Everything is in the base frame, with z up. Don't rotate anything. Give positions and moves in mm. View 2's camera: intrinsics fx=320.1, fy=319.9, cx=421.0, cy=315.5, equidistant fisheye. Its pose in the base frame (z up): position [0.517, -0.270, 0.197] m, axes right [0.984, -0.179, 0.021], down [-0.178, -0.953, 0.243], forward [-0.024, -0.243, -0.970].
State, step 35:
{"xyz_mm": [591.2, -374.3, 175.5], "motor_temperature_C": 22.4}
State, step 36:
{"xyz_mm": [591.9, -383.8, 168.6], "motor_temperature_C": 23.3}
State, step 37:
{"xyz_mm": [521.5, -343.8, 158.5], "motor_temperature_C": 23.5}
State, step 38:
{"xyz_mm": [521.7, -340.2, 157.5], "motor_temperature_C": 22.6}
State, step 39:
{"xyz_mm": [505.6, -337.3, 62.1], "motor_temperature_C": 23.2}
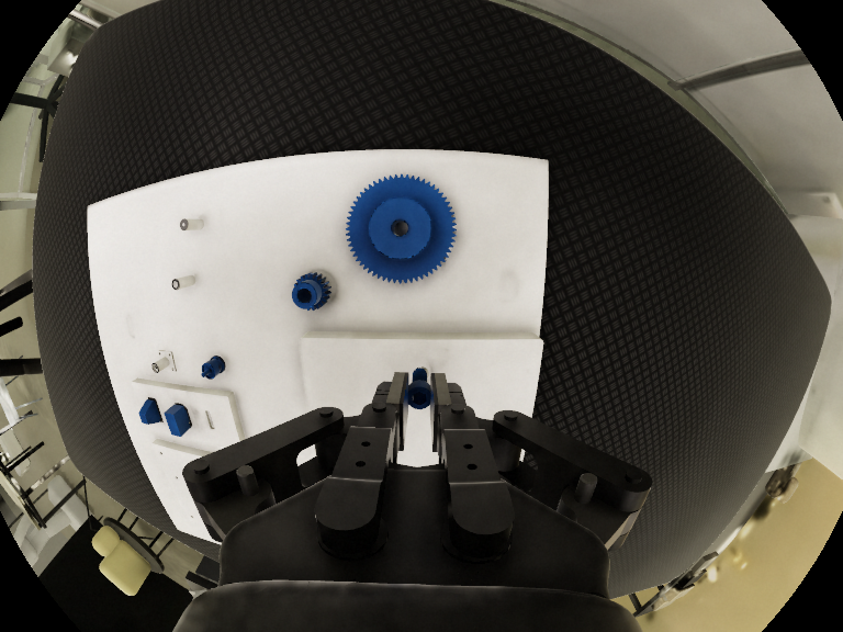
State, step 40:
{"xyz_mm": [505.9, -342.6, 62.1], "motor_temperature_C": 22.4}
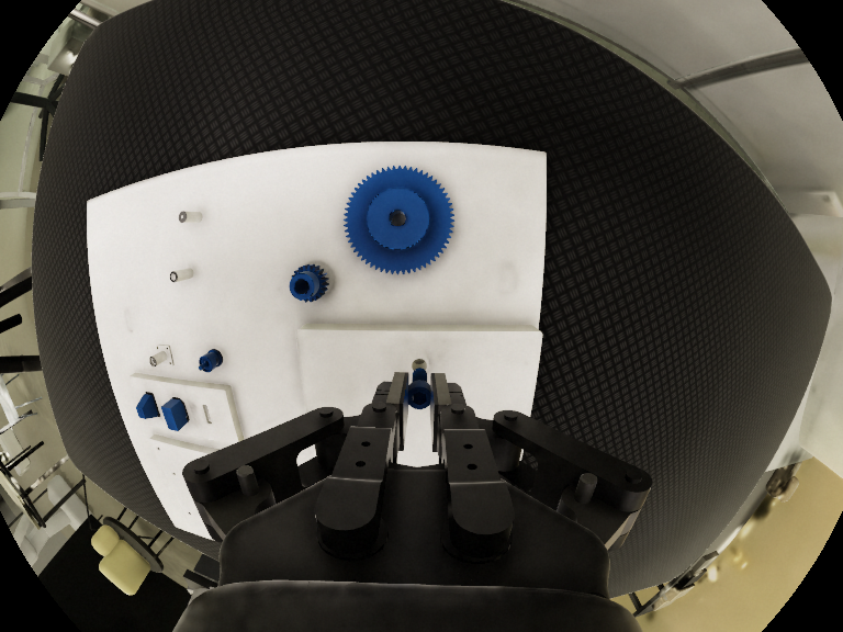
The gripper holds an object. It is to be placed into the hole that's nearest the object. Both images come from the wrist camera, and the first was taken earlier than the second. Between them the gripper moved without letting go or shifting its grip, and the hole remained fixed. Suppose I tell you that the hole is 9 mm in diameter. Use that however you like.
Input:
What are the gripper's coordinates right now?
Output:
[505.9, -342.6, 62.1]

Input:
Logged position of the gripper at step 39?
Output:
[505.6, -337.3, 62.1]

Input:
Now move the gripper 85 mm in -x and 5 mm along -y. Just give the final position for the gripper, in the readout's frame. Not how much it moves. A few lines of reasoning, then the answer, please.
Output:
Now at [505.9, -342.6, 62.1]
Move by [-85.0, -5.0, 0.0]
x: 505.9 - 85.0 = 420.9
y: -342.6 - 5.0 = -347.6
z: 62.1 + 0.0 = 62.1
Answer: [420.9, -347.6, 62.1]

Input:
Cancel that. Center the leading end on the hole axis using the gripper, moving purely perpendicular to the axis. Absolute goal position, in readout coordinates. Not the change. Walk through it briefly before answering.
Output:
Now at [505.9, -342.6, 62.1]
Move by [-0.2, -1.6, 0.0]
x: 505.9 - 0.2 = 505.7
y: -342.6 - 1.6 = -344.2
z: 62.1 + 0.0 = 62.1
Answer: [505.7, -344.2, 62.1]

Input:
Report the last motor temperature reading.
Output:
22.4 C
